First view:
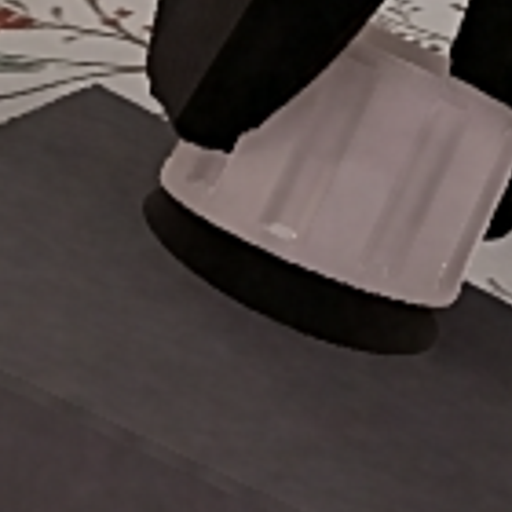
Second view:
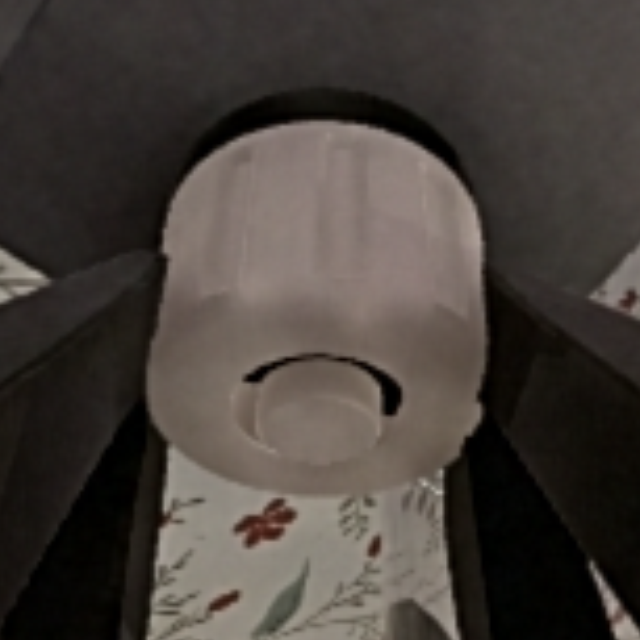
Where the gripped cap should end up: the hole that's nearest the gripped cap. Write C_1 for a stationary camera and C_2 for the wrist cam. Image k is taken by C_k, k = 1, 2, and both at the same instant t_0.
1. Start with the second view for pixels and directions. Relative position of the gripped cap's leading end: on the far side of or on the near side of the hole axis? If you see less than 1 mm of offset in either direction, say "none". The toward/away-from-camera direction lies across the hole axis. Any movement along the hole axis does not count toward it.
none
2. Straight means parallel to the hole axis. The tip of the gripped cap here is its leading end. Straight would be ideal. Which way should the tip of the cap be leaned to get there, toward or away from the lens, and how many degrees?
Away from the lens, 9°
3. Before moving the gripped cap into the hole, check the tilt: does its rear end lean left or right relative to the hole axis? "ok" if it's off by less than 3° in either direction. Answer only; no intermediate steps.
ok
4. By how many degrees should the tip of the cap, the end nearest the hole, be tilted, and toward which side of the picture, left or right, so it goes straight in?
2° to the left
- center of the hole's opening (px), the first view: [298, 268]
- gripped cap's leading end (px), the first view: [313, 238]
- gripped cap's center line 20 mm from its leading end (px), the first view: [402, 46]
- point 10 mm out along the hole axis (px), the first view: [347, 179]
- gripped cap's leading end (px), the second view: [322, 247]
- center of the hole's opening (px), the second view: [321, 227]
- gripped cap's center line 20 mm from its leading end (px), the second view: [319, 422]
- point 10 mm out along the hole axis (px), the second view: [322, 289]
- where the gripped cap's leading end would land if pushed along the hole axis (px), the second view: [322, 228]
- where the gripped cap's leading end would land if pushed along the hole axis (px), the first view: [297, 267]
